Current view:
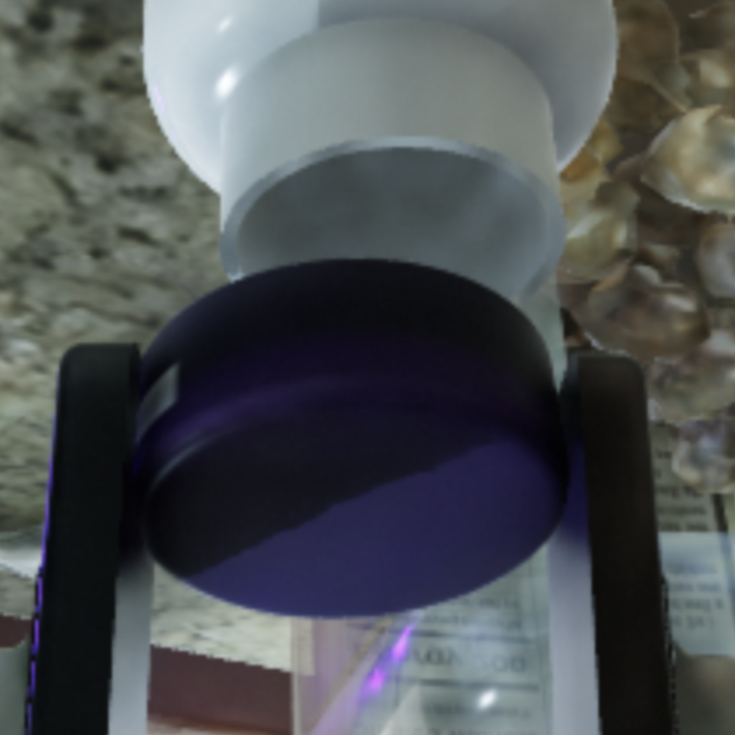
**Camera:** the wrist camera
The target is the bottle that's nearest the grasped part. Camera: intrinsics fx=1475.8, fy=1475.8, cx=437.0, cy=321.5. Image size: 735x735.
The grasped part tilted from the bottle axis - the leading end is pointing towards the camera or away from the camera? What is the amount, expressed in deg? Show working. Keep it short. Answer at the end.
If it were straight, the grasped part would be seen about 59° from end-on
It's seen about 54° from end-on
Its tail end leans 59 - 54 = 5° towards the camera, so its leading end points away from the camera
So: 5° away

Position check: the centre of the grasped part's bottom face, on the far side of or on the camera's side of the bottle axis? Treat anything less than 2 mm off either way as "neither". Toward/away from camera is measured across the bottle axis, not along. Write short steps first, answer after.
Leading end at [346, 390], bottle at [394, 249]
Gap along the axis ≈ 12.7 mm
Pushed straight on, it lands at [342, 282]
Its miss has a component of 30.1 px away from the camera
Scale that way ≈ 5.82 px/mm
Offset = 30.1 / 5.82 = 5.2 mm
So: Far side

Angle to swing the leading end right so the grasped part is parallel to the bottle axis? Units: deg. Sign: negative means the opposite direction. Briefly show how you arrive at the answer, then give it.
Leading end at [346, 390]
10 mm back along its center line: [350, 478]
If it were straight, that would be at [349, 483]
The difference has a component of 1.7 px right
At about 10.82 px/mm, that's 1.7 / 10.82 = 0.2 mm
Its tail end leans asin(0.2 / 10) = 1° that way, so its leading end points left
So: +1

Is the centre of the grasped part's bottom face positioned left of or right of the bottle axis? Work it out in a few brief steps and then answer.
Leading end at [346, 390], bottle at [394, 249]
Gap along the axis ≈ 12.7 mm
Pushed straight on, it lands at [342, 282]
Its miss has a component of 53.5 px left
Scale that way ≈ 10.02 px/mm
Offset = 53.5 / 10.02 = 5.3 mm
So: Left

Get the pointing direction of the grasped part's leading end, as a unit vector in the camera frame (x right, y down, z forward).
[-0.08, -0.78, 0.62]

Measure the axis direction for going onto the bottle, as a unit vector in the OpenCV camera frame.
[-0.06, -0.83, 0.55]
